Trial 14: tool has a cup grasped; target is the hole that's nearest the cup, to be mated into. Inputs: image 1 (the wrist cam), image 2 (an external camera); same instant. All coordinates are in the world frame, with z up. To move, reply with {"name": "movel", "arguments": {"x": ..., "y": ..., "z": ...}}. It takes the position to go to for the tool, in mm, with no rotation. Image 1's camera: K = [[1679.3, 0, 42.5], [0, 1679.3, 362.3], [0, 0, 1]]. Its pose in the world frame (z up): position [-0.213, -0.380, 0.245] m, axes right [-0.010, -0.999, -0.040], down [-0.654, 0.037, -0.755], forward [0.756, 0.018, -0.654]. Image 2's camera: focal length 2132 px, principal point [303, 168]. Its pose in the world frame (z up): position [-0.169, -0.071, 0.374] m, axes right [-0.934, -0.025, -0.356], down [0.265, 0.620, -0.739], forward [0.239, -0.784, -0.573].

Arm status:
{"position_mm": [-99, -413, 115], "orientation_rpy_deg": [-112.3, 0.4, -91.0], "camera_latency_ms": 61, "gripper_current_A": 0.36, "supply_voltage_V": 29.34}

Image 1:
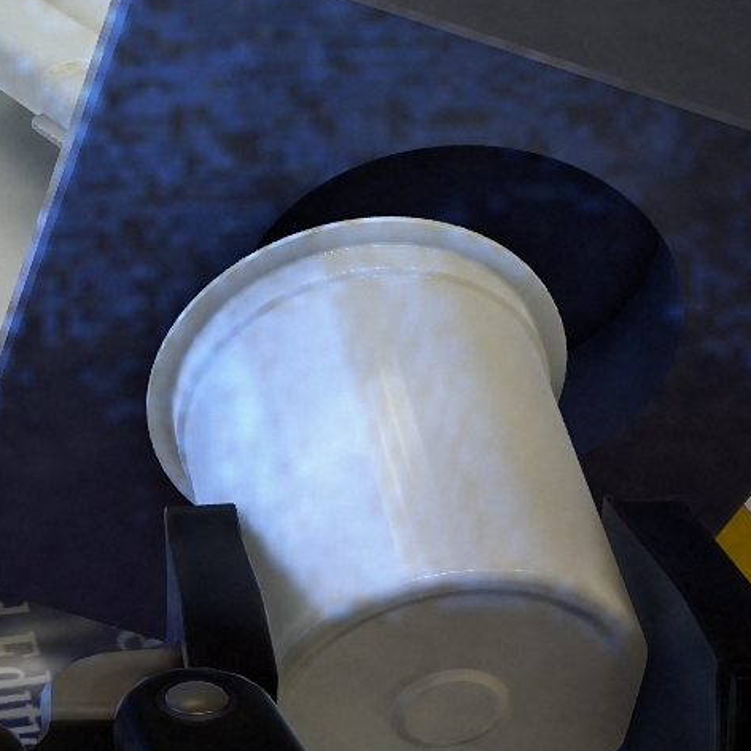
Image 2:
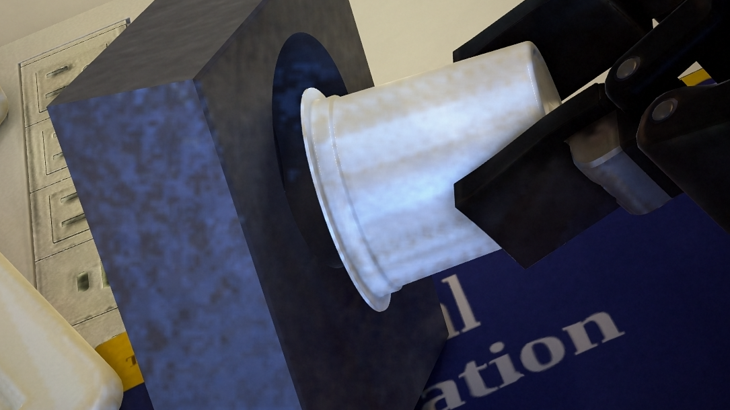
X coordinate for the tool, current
-99

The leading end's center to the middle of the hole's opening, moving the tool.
{"name": "movel", "arguments": {"x": -96, "y": -424, "z": 121}}
